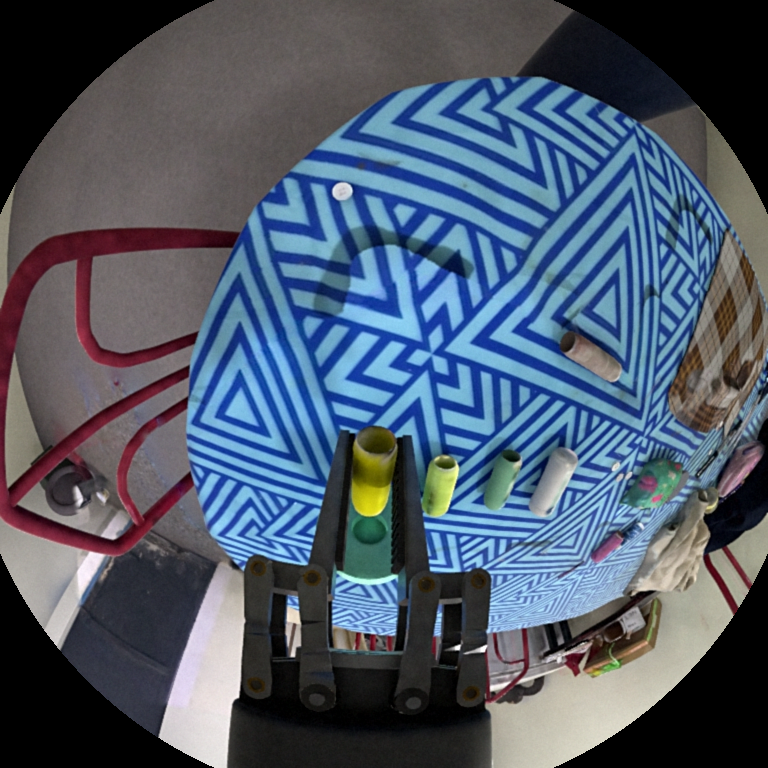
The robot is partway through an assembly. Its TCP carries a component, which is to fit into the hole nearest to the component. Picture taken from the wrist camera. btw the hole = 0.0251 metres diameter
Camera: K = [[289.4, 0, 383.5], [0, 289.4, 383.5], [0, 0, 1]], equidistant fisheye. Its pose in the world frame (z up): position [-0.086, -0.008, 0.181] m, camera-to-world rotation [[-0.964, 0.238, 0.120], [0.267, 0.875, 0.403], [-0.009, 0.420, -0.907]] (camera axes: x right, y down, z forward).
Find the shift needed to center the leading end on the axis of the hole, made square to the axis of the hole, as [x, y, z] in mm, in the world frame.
[-0.1, 0.9, 3.0]
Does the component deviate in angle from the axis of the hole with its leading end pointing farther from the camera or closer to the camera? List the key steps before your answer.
If it were straight, the component would be seen about 25° from end-on
It's seen about 30° from end-on
Its tail end leans 30 - 25 = 5° farther from the camera, so its leading end points closer to the camera
=> Closer
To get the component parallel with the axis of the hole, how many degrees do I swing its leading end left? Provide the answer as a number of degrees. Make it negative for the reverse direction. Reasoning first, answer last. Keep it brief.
Leading end at (368, 503)
50 mm back along its center line: (375, 450)
If it were straight, that would be at (368, 456)
The difference has a component of 6.5 px right
At about 2.16 px/mm, that's 6.5 / 2.16 = 3.0 mm
Its tail end leans asin(3.0 / 50) = 3° that way, so its leading end points left
=> -3
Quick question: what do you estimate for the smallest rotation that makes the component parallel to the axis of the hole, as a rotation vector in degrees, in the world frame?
[-4, 2, 3]
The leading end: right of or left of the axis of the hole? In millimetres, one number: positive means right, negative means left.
-0.2
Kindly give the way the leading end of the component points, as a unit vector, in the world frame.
[0.36, 0.91, -0.20]
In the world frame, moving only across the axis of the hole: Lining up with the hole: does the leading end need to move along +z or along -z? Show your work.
Move right ≈ 0.2 mm, along [-0.95, 0.29, -0.05]
Move farther from the camera ≈ -3.2 mm, along [-0.04, -0.28, -0.96]
z: 0.2 × -0.05 + -3.2 × -0.96 = 3.1 mm
=> +z
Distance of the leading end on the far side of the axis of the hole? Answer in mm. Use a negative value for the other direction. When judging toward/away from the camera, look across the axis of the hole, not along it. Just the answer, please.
3.2
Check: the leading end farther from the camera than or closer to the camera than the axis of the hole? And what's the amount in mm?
Farther, 3.2 mm
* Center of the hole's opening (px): (369, 528)
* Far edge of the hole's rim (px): (369, 511)
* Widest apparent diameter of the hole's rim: 36 px
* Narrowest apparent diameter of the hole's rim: 32 px
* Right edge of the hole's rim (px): (387, 527)
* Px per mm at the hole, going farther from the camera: 1.3
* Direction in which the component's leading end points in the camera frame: [-0.10, 0.80, 0.59]
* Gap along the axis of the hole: 35.3 mm
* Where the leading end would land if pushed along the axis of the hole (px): (369, 523)
